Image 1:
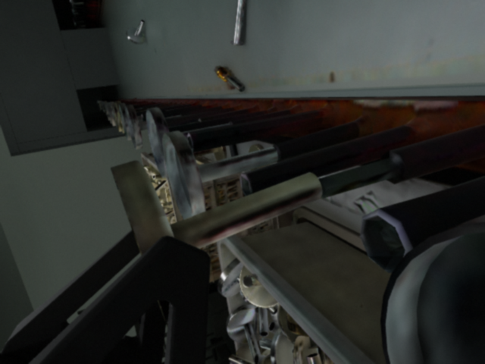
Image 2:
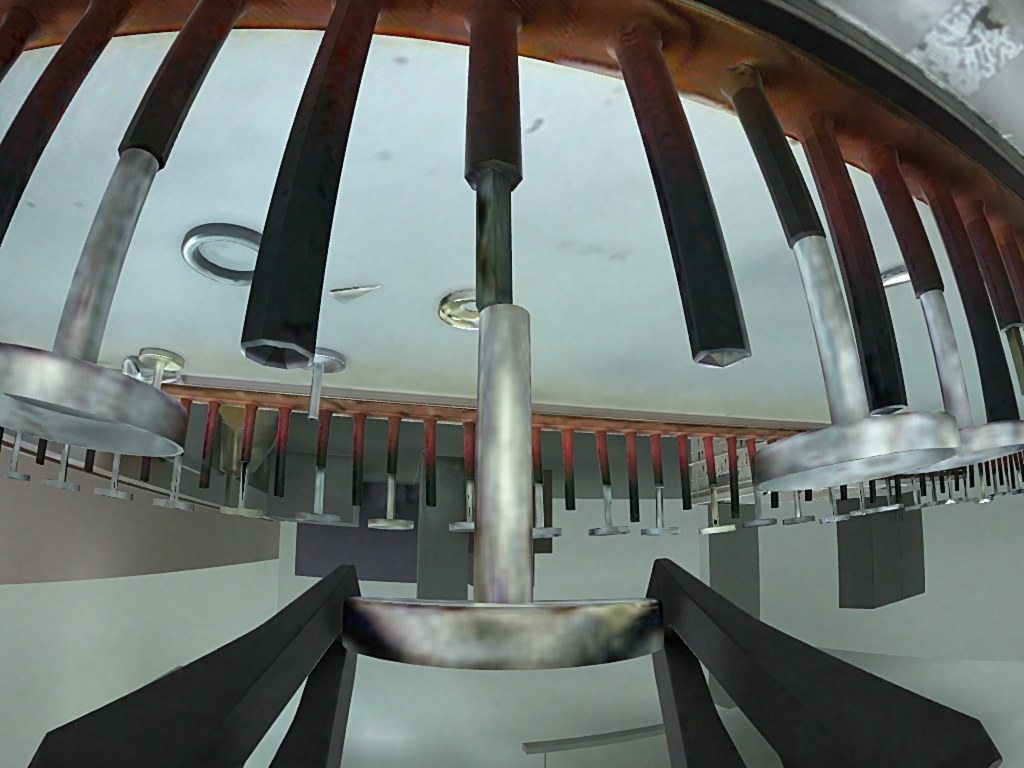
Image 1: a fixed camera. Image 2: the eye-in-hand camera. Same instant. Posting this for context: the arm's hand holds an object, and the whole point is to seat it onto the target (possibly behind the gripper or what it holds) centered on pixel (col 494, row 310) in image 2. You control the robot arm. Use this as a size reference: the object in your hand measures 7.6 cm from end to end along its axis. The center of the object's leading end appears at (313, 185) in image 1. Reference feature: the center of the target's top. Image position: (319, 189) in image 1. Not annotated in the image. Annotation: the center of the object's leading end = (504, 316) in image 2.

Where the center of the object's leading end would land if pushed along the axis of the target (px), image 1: (314, 185)
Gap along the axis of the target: 1 mm
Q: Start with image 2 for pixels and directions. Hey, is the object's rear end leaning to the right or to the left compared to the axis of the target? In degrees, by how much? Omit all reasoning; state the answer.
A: Right, 0.3 degrees
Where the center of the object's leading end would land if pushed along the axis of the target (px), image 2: (504, 313)
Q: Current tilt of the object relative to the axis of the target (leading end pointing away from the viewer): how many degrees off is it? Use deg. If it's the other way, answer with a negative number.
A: 4.8
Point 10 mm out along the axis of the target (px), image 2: (493, 349)
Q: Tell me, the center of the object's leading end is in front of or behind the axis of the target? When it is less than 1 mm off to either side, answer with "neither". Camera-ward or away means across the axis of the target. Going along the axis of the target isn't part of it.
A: Behind
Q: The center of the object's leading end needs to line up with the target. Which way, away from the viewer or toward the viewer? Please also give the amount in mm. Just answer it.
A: Toward, 2 mm
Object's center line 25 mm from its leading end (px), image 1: (264, 205)
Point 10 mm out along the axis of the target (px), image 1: (299, 194)
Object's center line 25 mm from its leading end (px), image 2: (503, 414)
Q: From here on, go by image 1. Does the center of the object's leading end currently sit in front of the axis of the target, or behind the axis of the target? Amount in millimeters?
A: Behind, 2 mm
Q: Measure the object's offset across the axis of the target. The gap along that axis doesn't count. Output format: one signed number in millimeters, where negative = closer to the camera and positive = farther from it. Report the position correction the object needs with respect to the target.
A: -2
